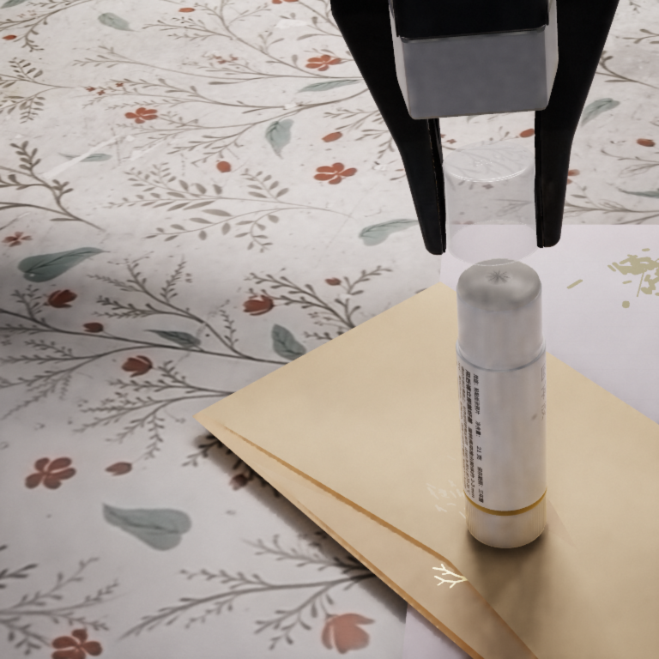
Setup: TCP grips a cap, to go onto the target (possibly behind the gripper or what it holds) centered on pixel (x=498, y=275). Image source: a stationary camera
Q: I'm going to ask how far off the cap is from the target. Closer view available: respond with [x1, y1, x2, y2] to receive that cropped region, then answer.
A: [380, 120, 590, 330]
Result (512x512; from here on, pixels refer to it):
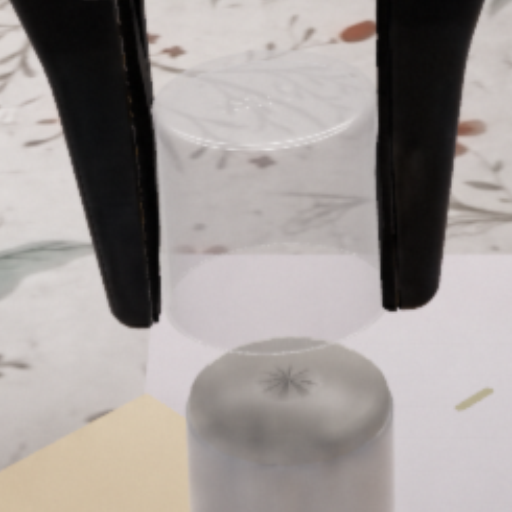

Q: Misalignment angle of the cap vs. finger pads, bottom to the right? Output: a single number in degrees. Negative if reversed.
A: 0

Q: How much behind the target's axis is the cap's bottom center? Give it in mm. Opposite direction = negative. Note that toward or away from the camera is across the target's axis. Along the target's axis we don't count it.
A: 8.8

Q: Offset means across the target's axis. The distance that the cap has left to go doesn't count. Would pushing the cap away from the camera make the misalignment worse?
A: Yes

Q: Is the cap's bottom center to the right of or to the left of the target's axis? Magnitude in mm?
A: Left, 0.9 mm

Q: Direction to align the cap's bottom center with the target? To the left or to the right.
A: Right

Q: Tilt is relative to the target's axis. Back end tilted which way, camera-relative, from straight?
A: Away from the camera.

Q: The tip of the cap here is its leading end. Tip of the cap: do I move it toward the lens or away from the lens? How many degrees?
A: Away from the lens, 5°
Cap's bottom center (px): (277, 297)
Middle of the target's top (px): (288, 378)
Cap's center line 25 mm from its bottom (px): (263, 99)
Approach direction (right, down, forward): [0.08, 0.79, 0.60]
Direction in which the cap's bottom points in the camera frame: [0.11, 0.84, 0.52]
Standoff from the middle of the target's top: 5.0 mm
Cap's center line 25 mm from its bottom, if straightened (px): (271, 109)
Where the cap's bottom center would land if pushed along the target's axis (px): (278, 334)
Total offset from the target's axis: 8.8 mm
